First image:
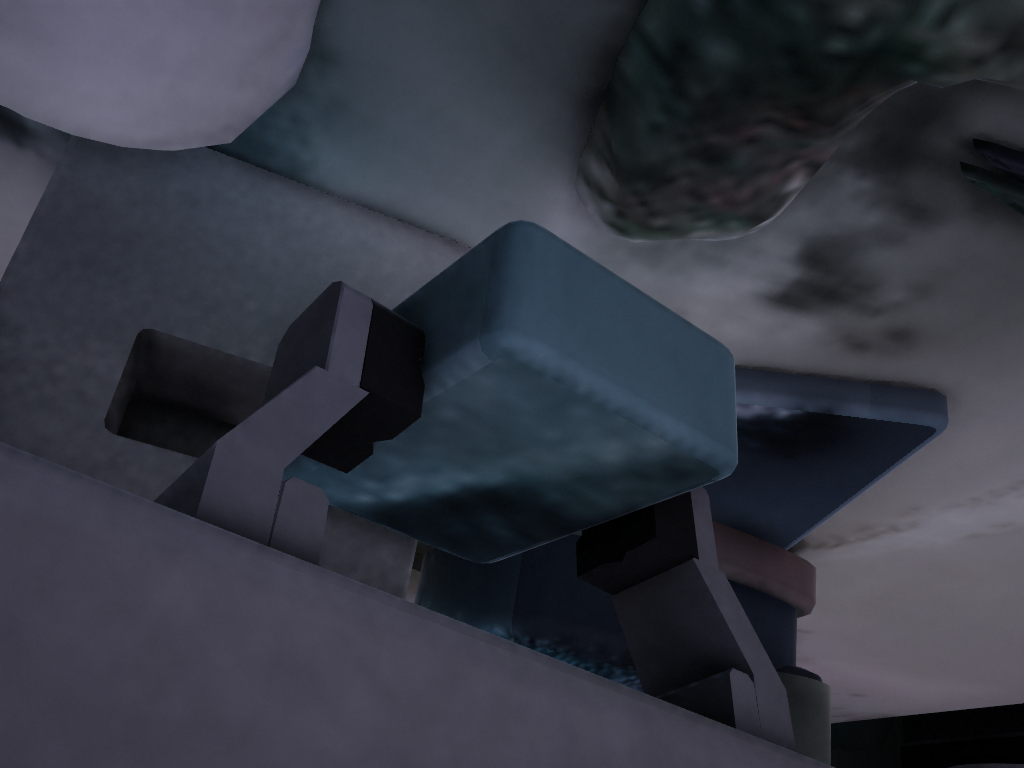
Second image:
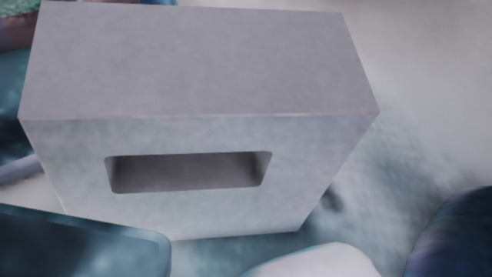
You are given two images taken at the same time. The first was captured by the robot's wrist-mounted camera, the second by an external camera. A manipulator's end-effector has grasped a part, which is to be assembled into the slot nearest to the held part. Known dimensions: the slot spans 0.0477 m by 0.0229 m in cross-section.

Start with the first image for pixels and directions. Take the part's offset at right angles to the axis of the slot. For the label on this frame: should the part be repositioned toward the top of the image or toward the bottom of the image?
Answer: Top
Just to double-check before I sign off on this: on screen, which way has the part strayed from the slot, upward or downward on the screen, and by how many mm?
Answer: Downward, 16.0 mm
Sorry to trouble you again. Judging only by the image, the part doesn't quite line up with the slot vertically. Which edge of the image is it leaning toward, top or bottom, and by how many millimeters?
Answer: Bottom, 16.0 mm
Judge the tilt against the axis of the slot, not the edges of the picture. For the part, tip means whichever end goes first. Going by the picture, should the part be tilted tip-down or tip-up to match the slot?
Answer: tip-up
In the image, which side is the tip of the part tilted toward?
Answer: Left
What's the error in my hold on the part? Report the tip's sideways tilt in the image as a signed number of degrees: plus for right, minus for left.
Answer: -16°
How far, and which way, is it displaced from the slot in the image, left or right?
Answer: 25.4 mm right
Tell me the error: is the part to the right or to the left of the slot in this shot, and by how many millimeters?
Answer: To the right, 25.4 millimeters
